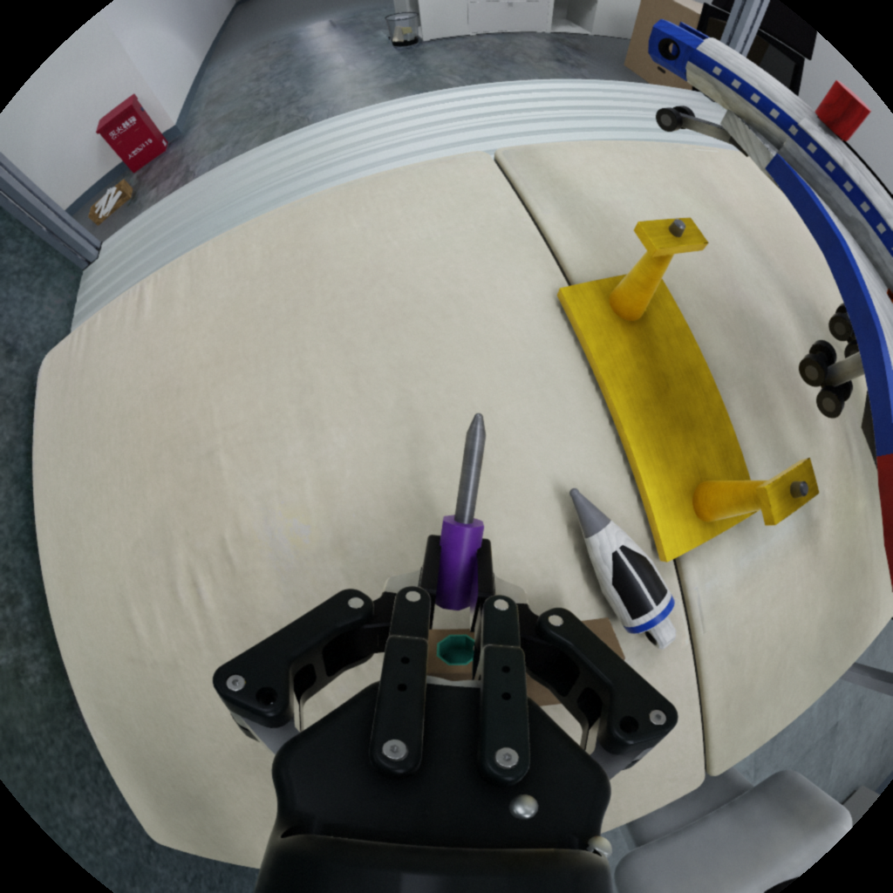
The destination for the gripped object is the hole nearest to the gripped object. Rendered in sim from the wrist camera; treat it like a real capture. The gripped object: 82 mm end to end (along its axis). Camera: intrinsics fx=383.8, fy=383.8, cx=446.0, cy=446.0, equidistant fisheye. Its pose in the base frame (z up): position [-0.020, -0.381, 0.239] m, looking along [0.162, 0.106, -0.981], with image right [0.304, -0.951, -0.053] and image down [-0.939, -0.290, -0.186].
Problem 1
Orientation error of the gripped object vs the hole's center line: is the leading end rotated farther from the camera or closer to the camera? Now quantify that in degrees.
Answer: 14 deg closer
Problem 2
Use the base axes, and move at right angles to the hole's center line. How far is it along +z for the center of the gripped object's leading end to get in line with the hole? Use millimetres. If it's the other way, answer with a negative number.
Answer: 2
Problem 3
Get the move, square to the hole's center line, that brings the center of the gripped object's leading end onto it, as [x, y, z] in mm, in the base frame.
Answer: [-0.6, -2.4, 2.4]
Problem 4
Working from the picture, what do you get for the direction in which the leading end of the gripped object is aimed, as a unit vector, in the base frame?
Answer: [-0.95, -0.15, -0.26]
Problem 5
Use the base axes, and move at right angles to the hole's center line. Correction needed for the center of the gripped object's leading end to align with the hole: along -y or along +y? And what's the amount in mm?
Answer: 2 mm -y
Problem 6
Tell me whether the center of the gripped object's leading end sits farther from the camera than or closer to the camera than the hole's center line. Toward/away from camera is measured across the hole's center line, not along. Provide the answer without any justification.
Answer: Farther
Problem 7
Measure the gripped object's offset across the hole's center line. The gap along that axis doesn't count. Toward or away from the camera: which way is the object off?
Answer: Away from the camera
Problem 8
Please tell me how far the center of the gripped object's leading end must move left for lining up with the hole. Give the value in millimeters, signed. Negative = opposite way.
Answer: -2
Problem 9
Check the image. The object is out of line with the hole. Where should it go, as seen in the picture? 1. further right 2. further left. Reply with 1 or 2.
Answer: 1
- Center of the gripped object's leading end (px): [450, 600]
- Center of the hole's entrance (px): [457, 649]
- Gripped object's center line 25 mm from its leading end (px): [459, 549]
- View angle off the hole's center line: 41 deg
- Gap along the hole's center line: 30 mm
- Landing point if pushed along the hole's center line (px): [453, 645]
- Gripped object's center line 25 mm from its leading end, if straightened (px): [448, 555]
